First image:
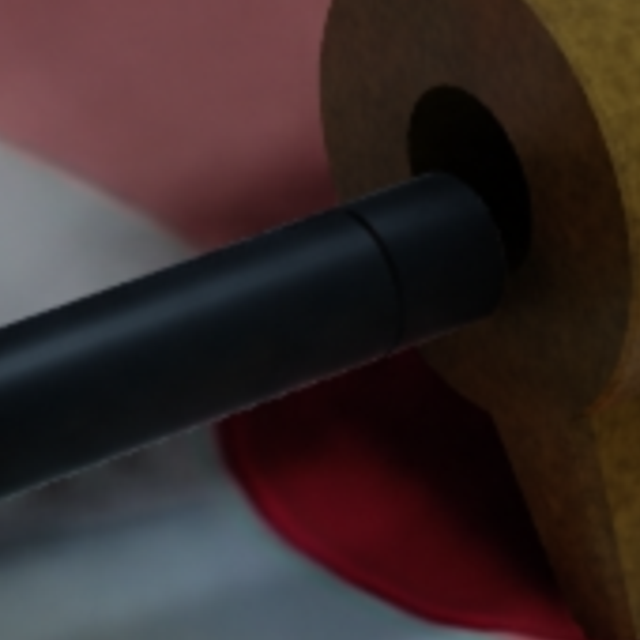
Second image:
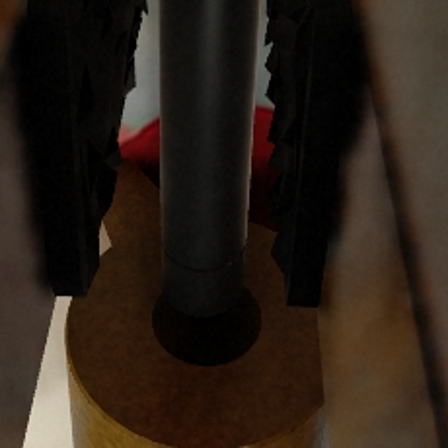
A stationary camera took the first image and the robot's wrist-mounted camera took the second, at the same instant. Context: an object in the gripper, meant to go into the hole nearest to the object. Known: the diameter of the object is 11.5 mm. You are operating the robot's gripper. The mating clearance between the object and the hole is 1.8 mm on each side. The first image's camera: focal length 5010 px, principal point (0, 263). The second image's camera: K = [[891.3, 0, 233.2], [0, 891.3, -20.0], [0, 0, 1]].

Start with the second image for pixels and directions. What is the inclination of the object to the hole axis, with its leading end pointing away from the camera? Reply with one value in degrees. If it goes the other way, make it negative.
1

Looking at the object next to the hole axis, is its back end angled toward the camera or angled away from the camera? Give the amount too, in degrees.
1° toward

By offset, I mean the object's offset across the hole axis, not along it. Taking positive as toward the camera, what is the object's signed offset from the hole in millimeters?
-4.6 mm

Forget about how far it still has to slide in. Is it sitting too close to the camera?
No

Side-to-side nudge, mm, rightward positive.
0.8 mm

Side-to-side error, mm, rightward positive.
-0.8 mm
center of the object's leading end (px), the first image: (461, 244)
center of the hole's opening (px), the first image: (469, 182)
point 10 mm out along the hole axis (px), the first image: (359, 223)
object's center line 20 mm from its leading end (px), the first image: (242, 324)
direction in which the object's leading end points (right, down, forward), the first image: [0.83, -0.29, 0.47]
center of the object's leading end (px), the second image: (202, 284)
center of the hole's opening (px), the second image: (206, 317)
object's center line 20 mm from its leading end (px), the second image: (205, 183)
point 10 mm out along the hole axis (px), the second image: (209, 267)
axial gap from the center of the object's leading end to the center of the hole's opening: 0.11 cm
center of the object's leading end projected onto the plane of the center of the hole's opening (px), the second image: (202, 290)
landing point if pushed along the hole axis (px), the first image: (473, 239)
